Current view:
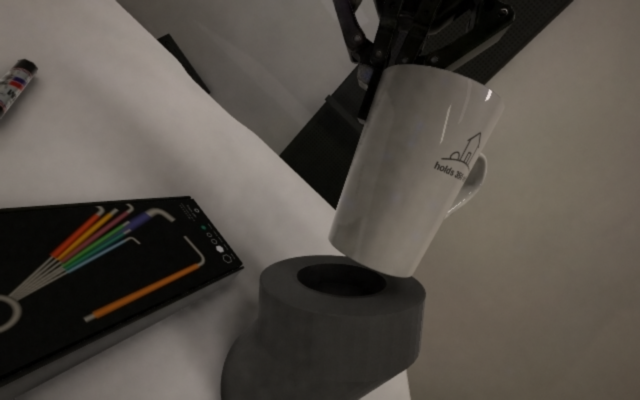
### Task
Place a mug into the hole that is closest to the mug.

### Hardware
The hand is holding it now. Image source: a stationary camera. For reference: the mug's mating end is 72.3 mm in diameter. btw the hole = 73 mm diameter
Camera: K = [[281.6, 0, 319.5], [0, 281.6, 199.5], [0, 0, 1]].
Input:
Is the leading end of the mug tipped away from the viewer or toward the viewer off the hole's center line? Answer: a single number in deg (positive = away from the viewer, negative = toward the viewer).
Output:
3
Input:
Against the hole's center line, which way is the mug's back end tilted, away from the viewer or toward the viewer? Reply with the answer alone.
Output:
Toward
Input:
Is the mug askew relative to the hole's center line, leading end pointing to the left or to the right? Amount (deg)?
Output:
Left, 18°
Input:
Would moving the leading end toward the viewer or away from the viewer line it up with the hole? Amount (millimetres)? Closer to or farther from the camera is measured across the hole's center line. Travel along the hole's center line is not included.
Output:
Unclear from this view: probably between 0.0 mm and 10.0 mm away. I'd look again from closer, or from another side.
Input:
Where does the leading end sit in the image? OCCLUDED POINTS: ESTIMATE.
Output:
[369, 252]
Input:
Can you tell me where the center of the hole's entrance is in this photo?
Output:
[341, 277]
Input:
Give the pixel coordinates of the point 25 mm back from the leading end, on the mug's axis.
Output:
[381, 223]
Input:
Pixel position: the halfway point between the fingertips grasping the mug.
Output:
[368, 124]
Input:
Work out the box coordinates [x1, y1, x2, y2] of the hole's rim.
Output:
[296, 263, 386, 296]
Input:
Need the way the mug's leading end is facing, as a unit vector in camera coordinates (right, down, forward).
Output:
[-0.36, 0.92, 0.16]
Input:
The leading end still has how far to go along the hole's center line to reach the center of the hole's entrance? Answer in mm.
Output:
24.7 mm
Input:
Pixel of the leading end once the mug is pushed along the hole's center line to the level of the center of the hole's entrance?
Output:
[366, 283]
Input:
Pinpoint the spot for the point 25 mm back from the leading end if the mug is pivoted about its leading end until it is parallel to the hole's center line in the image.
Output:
[371, 221]
